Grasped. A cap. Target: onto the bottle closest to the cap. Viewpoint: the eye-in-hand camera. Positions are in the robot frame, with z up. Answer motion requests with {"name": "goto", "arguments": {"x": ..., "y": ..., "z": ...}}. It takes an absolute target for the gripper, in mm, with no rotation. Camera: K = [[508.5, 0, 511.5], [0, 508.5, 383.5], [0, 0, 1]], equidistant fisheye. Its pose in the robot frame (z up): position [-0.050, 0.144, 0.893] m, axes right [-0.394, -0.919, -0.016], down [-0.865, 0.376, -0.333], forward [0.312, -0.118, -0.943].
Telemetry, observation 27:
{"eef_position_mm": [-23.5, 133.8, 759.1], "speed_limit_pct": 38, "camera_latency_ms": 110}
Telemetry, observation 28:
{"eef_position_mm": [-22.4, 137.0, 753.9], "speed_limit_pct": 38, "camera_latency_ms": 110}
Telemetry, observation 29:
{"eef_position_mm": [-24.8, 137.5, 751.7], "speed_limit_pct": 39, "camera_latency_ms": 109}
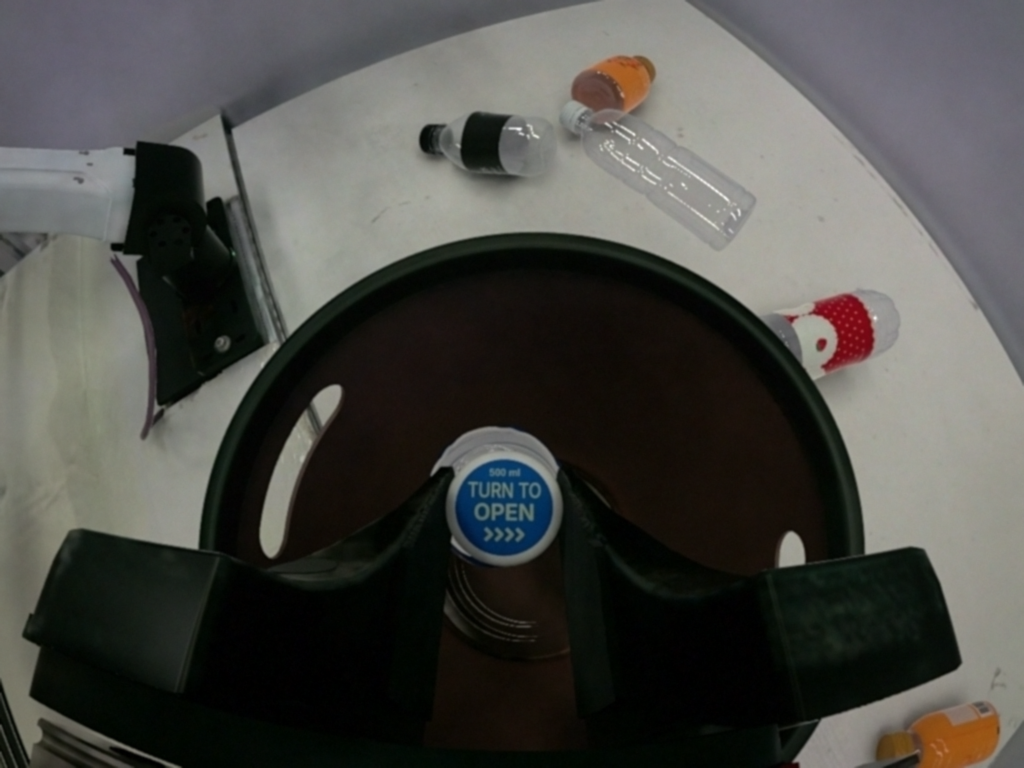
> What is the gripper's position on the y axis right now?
137.5 mm
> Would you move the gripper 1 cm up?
{"name": "goto", "arguments": {"x": -24.8, "y": 137.5, "z": 761.7}}
